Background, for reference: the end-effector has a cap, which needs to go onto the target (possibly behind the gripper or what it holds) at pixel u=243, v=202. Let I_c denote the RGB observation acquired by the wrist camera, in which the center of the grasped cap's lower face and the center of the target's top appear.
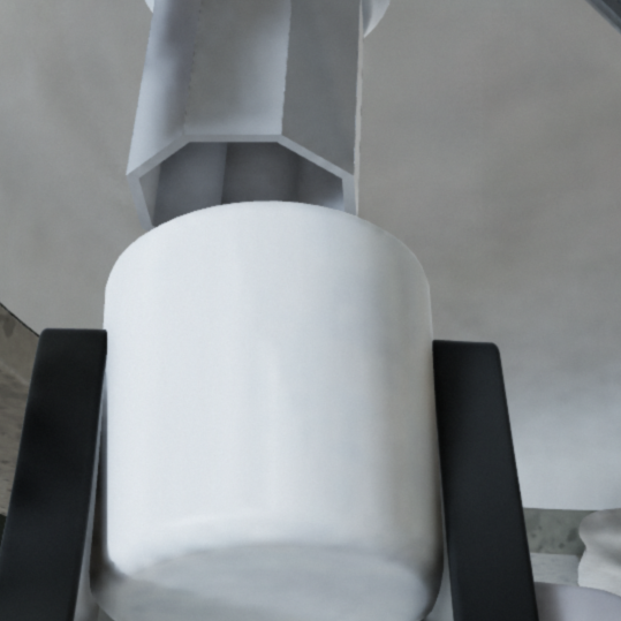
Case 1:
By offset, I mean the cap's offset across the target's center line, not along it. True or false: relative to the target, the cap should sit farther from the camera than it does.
True
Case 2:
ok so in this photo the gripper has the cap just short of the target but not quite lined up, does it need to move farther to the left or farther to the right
farther to the left
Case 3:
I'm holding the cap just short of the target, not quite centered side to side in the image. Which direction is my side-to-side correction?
Leftward.
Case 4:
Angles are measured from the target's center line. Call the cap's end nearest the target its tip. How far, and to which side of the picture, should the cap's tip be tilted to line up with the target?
4° to the right
